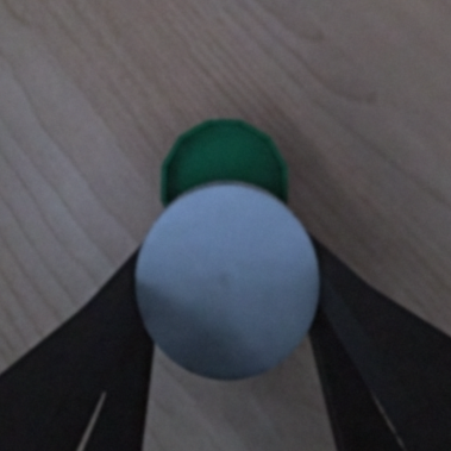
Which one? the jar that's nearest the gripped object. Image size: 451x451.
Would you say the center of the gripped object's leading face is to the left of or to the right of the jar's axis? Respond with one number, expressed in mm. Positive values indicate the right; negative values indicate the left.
+0.6

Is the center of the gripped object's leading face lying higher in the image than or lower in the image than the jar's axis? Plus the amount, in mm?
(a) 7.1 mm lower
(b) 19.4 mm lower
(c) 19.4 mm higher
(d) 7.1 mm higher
b

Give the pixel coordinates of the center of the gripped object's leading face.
x=227, y=267

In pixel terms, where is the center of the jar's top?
x=224, y=183

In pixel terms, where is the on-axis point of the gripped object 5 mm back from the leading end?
x=227, y=273

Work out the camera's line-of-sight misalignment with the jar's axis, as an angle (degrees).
4

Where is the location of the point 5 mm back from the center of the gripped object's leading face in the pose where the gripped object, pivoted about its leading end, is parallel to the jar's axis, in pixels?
x=227, y=273

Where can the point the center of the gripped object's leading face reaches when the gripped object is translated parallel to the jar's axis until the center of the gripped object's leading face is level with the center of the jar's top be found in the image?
x=226, y=259
